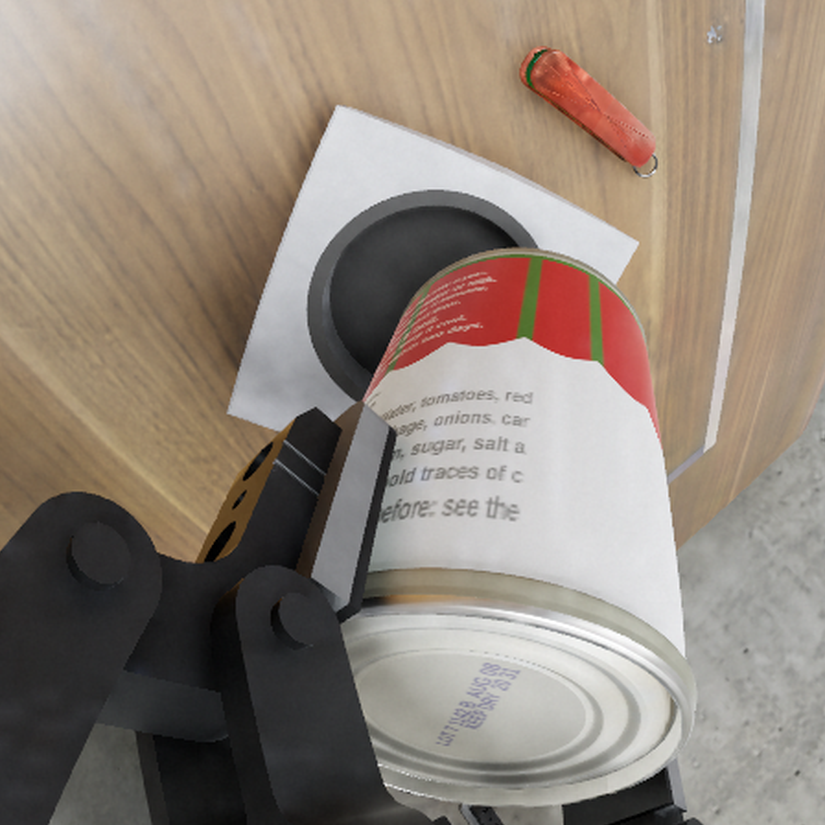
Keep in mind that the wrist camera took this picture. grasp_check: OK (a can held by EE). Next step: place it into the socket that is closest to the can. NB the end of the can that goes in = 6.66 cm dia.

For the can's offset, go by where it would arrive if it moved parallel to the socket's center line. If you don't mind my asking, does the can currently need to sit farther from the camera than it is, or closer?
closer
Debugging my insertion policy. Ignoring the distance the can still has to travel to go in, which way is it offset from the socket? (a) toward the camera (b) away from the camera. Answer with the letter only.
b
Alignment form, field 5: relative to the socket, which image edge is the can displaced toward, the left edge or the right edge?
Right edge
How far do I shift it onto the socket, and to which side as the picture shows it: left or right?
22.2 mm to the left
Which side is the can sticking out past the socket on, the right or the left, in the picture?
right
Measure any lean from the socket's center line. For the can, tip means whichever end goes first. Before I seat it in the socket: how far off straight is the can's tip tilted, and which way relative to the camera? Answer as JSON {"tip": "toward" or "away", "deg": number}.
{"tip": "toward", "deg": 8}
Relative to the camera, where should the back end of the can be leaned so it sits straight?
Toward the camera
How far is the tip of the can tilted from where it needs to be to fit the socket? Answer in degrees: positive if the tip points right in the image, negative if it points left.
+13°
